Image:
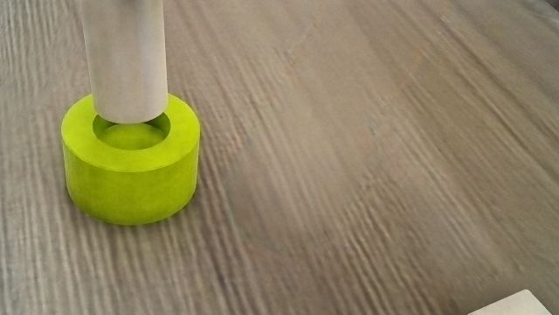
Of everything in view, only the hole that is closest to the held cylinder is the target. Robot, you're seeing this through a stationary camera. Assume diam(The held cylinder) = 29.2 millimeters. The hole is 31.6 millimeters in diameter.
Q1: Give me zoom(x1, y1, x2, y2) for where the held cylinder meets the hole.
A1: zoom(20, 0, 240, 220)
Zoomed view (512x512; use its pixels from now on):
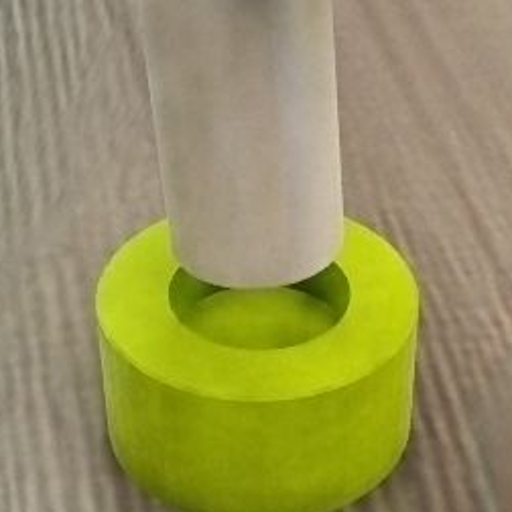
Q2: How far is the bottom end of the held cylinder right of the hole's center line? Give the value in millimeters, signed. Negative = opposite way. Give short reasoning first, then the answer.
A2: Lower end at (258, 242), hole at (260, 291)
Gap along the axis ≈ 11.2 mm
Pushed straight in, it lands at (259, 292)
Its miss has a component of 1.1 px left
Scale that way ≈ 5.78 px/mm
Offset = 1.1 / 5.78 = 0.2 mm
Answer: -0.2
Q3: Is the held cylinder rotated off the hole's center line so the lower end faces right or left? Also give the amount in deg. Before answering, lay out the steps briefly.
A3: Lower end at (258, 242)
30 mm back along its center line: (244, 85)
If it were straight, that would be at (256, 91)
The difference has a component of 12.4 px left
At about 6.4 px/mm, that's 12.4 / 6.4 = 1.9 mm
Its tail end leans asin(1.9 / 30) = 4° that way, so its lower end points right
Answer: 4° right
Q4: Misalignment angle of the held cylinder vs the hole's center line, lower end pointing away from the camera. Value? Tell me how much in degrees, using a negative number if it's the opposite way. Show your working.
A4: Lower end at (258, 242)
30 mm back along its center line: (244, 85)
If it were straight, that would be at (256, 91)
The difference has a component of 6.2 px farther from the camera
At about 3.35 px/mm, that's 6.2 / 3.35 = 1.9 mm
Its tail end leans asin(1.9 / 30) = 4° that way, so its lower end points closer to the camera
Answer: -4
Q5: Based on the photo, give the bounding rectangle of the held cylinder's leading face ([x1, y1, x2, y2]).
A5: [171, 197, 344, 291]
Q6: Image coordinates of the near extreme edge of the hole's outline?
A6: (261, 350)
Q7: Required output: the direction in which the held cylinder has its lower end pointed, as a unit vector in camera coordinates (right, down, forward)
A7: [-0.06, 0.79, 0.62]
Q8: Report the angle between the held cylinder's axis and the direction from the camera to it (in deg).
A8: 56
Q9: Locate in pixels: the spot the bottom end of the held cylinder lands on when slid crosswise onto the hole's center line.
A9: (259, 241)
